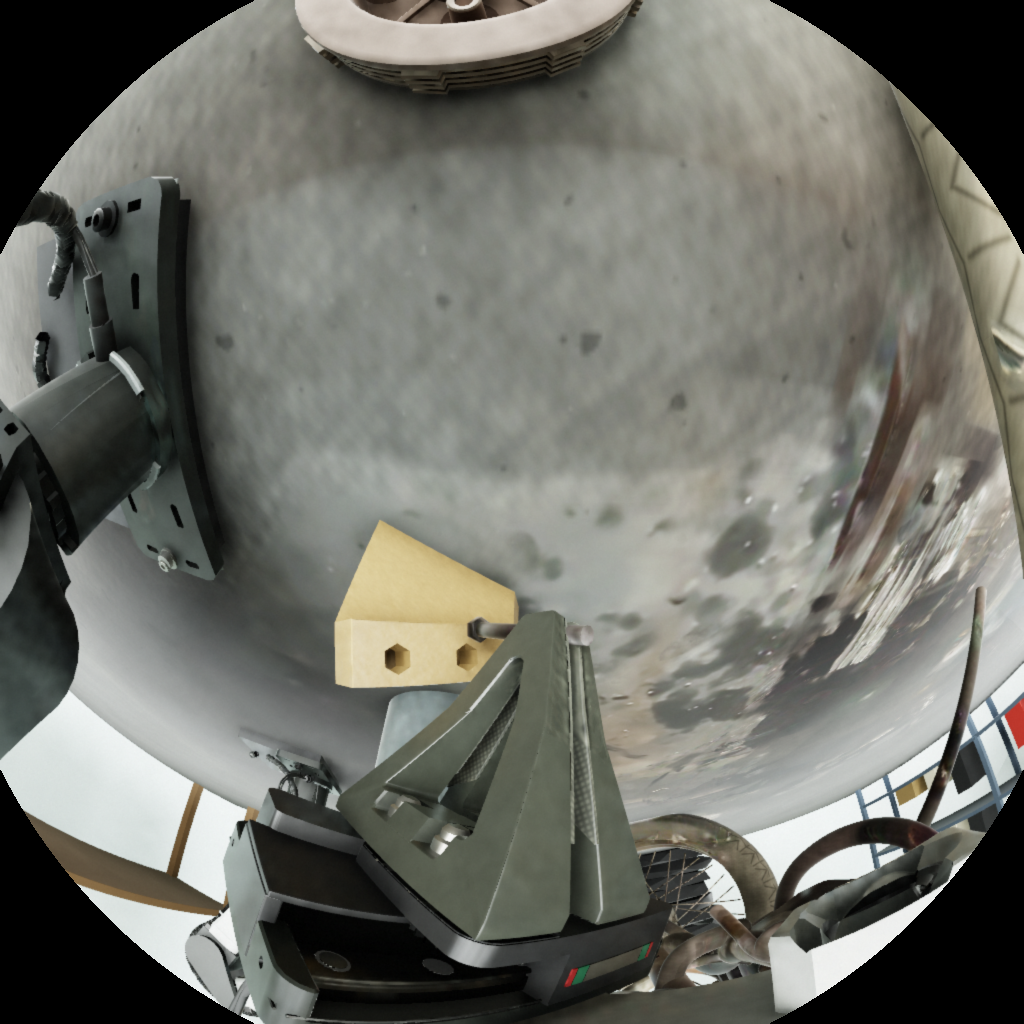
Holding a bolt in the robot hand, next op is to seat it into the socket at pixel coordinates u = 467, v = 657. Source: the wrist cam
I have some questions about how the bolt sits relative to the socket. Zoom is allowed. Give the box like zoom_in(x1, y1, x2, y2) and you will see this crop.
zoom_in(410, 540, 550, 680)
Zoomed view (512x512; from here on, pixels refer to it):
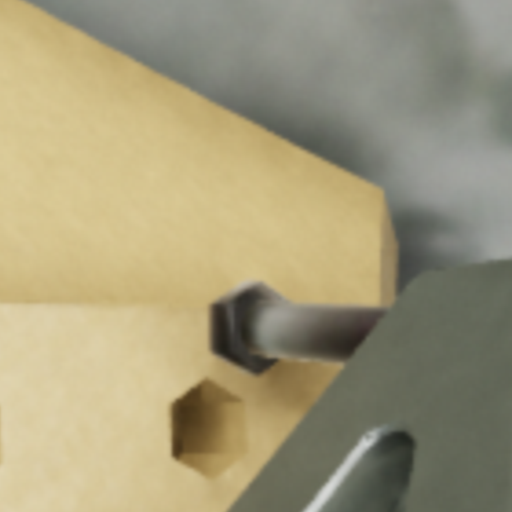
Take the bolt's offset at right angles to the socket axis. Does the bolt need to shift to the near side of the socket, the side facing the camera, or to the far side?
near
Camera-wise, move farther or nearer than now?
Nearer
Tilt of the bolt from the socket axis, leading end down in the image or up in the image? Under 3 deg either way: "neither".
up
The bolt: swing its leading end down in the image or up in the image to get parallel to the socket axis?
down
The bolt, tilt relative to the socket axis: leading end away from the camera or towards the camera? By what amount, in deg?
4.7 deg away
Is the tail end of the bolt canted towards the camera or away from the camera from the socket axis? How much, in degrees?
4.7 deg towards
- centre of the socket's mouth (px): x=209, y=429
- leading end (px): x=240, y=326
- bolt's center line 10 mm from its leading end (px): x=298, y=331
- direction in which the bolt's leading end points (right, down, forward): [-0.61, 0.20, 0.77]
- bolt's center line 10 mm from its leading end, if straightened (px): x=304, y=318
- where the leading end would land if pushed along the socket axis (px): x=214, y=330
